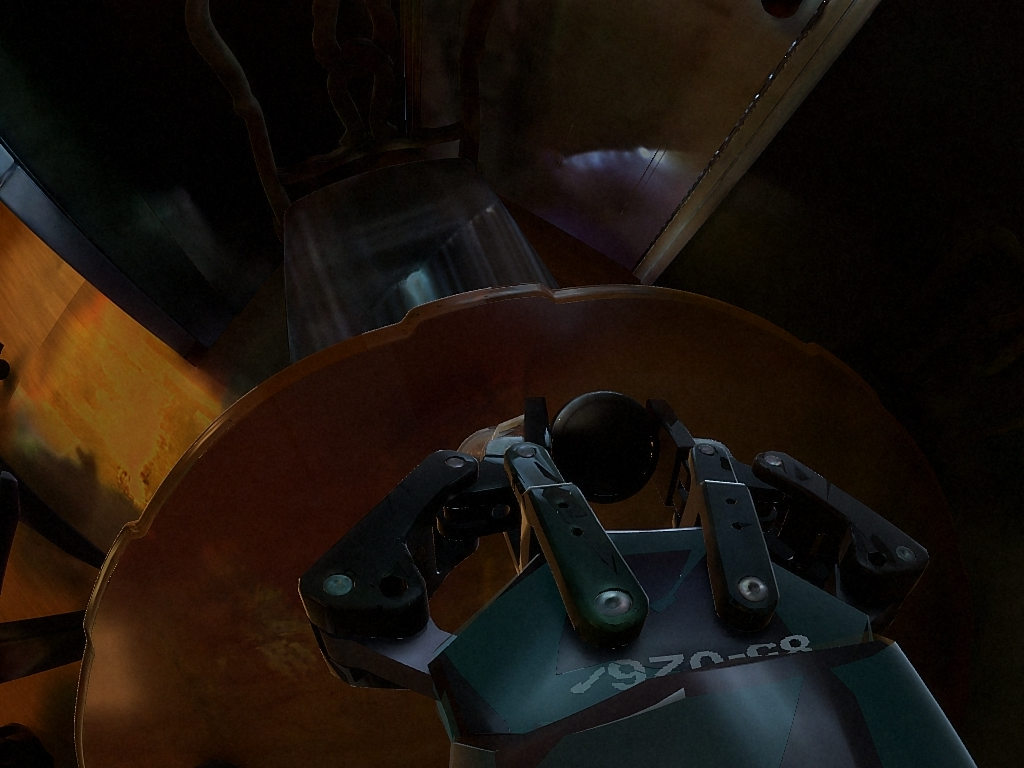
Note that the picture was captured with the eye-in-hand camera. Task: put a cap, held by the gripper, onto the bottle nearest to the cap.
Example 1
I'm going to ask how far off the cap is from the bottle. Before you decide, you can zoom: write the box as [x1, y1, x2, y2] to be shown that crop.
[460, 270, 740, 550]
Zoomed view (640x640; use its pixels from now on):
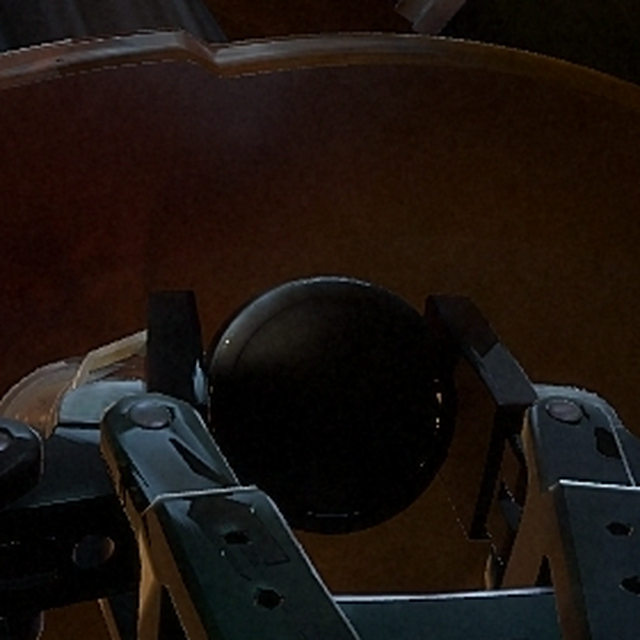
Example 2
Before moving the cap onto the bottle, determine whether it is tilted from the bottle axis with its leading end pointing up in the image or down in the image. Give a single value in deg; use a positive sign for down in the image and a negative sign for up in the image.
-15
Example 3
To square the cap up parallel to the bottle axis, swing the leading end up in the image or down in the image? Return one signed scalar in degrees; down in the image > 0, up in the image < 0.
15
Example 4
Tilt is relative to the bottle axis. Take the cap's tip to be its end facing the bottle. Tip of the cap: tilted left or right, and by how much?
Right by 7°
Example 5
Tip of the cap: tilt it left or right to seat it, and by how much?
Left by 7°
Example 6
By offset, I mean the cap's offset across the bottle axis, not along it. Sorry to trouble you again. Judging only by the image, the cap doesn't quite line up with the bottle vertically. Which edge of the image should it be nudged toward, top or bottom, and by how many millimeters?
Top, 1.5 mm
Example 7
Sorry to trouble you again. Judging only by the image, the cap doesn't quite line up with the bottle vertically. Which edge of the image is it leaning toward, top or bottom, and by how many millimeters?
Bottom, 1.5 mm
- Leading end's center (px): (310, 396)
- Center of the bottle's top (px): (150, 413)
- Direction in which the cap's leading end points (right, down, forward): [-0.02, 0.04, 1.00]
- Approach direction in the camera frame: [-0.15, 0.29, 0.95]
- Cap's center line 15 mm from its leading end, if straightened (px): (345, 377)
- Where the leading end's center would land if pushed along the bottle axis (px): (259, 423)
